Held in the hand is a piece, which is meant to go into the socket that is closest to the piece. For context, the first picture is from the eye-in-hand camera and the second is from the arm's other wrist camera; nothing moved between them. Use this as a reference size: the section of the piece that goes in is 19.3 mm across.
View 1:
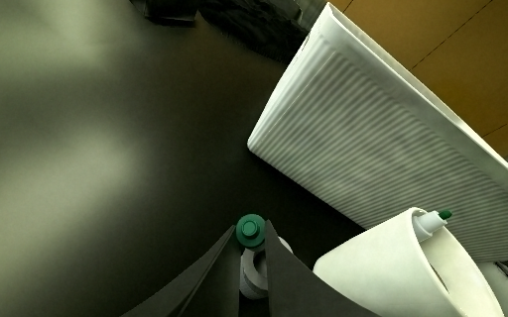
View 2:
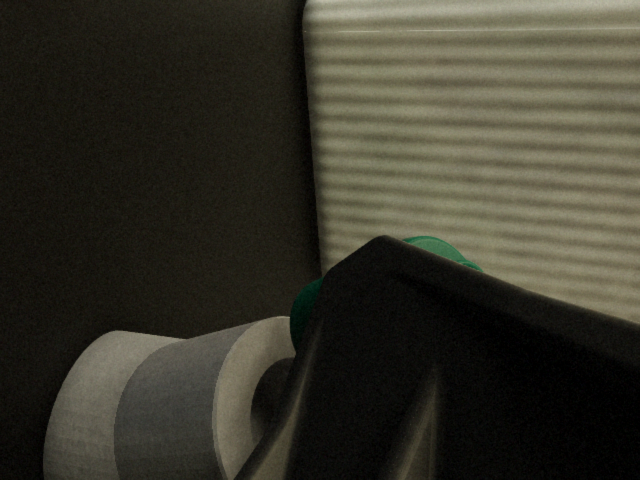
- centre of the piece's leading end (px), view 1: [256, 238]
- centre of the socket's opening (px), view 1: [268, 259]
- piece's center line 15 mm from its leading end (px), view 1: [252, 233]
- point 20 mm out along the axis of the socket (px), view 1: [271, 250]
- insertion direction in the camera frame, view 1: [-0.02, 0.65, 0.76]
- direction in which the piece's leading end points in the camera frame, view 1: [0.16, 0.55, 0.82]
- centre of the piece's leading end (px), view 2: [331, 330]
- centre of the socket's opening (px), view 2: [298, 422]
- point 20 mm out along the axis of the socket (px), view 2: [395, 410]
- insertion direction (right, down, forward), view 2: [-0.75, 0.25, 0.62]
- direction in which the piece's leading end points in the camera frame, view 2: [-0.59, 0.28, 0.76]
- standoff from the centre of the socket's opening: 1.05 cm
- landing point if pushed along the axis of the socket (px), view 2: [285, 341]
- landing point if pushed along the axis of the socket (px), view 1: [256, 243]

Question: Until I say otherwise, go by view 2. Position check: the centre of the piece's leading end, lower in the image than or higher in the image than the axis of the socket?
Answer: higher

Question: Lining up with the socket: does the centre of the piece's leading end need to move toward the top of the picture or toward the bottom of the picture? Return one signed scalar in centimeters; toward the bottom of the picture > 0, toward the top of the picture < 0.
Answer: 1.37

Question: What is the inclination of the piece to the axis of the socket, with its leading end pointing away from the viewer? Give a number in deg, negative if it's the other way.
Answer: 12

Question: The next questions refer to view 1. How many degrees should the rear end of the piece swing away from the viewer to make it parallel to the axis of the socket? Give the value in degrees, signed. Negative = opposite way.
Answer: 9

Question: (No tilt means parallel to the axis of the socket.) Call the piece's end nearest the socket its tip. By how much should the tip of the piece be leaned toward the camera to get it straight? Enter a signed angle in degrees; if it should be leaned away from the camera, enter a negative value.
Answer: 9°
